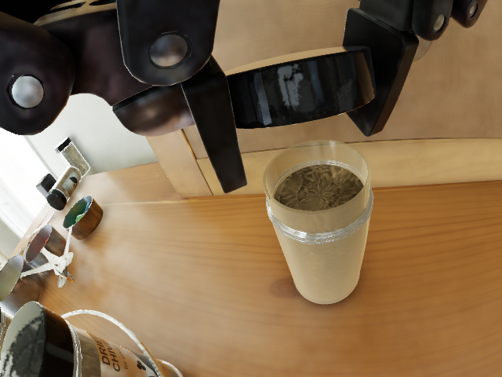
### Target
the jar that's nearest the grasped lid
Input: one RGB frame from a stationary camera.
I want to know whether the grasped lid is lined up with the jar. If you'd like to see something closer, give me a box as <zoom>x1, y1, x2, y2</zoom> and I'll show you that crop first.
<zoom>170, 0, 470, 300</zoom>
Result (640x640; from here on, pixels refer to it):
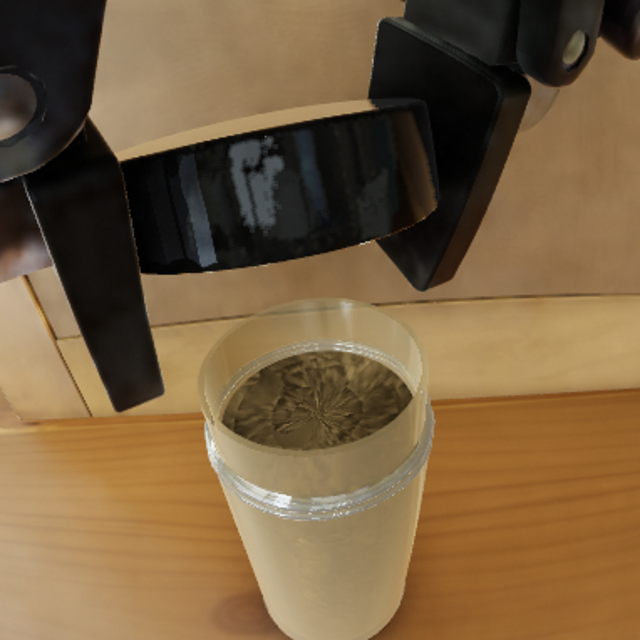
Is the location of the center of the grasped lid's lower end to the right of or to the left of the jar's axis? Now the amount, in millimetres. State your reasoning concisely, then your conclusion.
Bottom at [268, 210], jar at [311, 363]
Gap along the axis ≈ 29.3 mm
Pushed straight on, it lands at [300, 373]
Its miss has a component of 12.1 px to the left
Scale that way ≈ 5.88 px/mm
Offset = 12.1 / 5.88 = 2.1 mm
Answer: left, 2.1 mm
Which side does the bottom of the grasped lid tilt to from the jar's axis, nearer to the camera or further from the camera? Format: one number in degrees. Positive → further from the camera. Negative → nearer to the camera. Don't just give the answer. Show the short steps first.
Bottom at [268, 210]
10 mm back along its center line: [251, 138]
If it were straight, that would be at [251, 140]
The difference has a component of 3.0 px further from the camera
At about 1.84 px/mm, that's 3.0 / 1.84 = 1.6 mm
Its upper end leans asin(1.6 / 10) = 9° that way, so its bottom points nearer to the camera
Answer: -9
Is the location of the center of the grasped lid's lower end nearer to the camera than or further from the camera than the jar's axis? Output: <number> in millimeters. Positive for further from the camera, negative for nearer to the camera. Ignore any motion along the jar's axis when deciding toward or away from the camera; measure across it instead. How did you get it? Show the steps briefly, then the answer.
Bottom at [268, 210], jar at [311, 363]
Gap along the axis ≈ 29.3 mm
Pushed straight on, it lands at [300, 373]
Its miss has a component of 8.0 px nearer to the camera
Scale that way ≈ 3.89 px/mm
Offset = 8.0 / 3.89 = 2.1 mm
Answer: -2.1
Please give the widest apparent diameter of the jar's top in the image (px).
233 px
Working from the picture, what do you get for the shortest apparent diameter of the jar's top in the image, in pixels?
156 px
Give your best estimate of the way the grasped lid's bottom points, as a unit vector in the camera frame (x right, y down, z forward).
[0.27, 0.81, 0.52]
